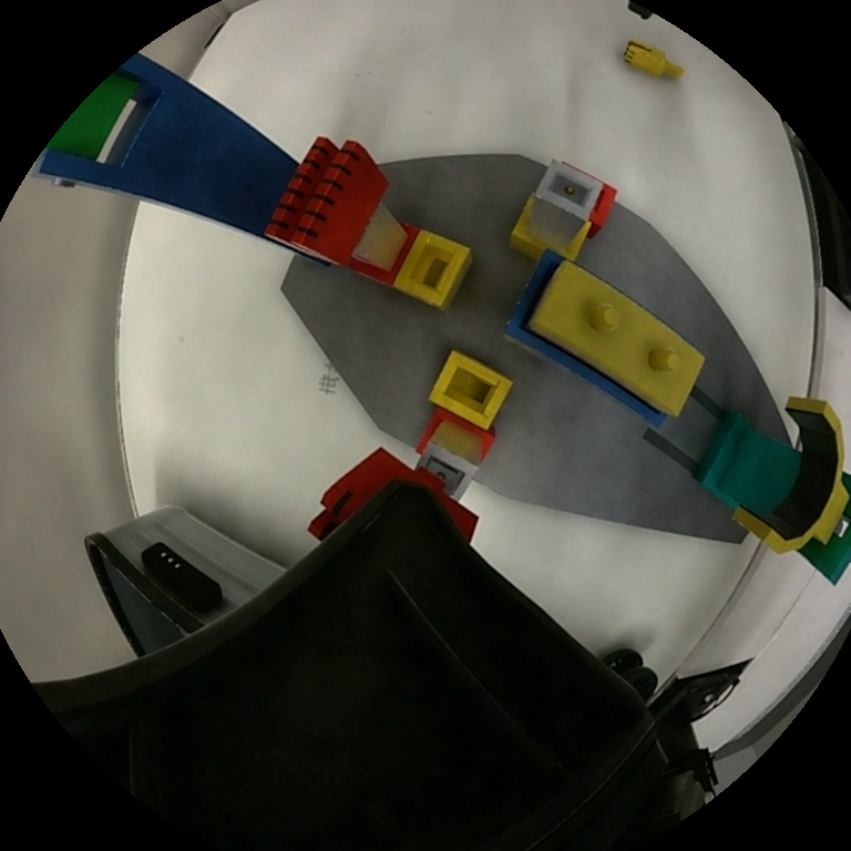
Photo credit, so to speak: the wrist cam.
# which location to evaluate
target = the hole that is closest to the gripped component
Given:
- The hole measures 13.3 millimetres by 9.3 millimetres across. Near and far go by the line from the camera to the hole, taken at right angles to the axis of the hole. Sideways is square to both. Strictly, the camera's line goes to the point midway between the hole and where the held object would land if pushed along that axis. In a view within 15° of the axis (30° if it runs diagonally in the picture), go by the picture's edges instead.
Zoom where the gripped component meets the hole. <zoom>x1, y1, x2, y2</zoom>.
<zoom>380, 400, 500, 520</zoom>
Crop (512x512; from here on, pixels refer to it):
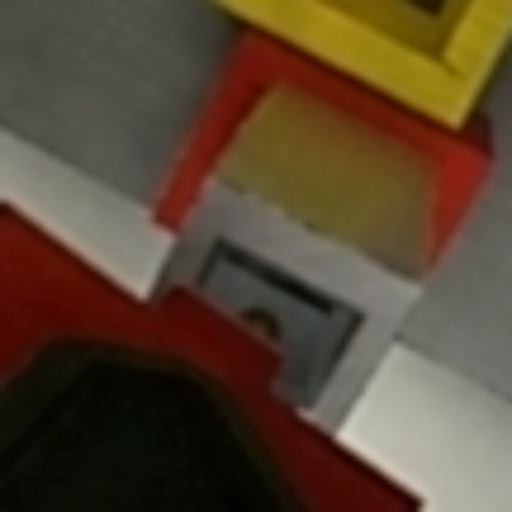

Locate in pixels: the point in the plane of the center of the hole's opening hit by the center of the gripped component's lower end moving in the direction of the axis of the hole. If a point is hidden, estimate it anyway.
(226, 325)

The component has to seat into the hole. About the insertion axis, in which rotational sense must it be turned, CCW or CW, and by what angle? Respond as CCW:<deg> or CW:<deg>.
CCW:6

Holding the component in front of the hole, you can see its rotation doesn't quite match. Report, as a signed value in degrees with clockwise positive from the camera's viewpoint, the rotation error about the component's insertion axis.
+6 degrees

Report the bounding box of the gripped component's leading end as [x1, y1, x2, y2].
[156, 271, 293, 388]

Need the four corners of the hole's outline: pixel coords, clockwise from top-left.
(221, 241), (361, 316), (307, 406), (171, 333)

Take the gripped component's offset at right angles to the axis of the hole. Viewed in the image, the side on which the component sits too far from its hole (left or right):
Left

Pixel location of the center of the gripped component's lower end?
(224, 331)

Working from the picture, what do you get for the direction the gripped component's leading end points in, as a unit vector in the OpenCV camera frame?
[0.31, -0.28, 0.91]

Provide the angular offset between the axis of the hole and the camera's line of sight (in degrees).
23

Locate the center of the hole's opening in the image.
(265, 325)

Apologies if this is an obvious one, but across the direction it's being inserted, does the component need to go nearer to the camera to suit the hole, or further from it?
nearer

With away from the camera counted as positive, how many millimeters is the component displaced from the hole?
1.6 mm

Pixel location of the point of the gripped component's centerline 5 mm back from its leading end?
(207, 354)

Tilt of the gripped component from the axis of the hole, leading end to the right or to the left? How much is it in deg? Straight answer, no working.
5 degrees right
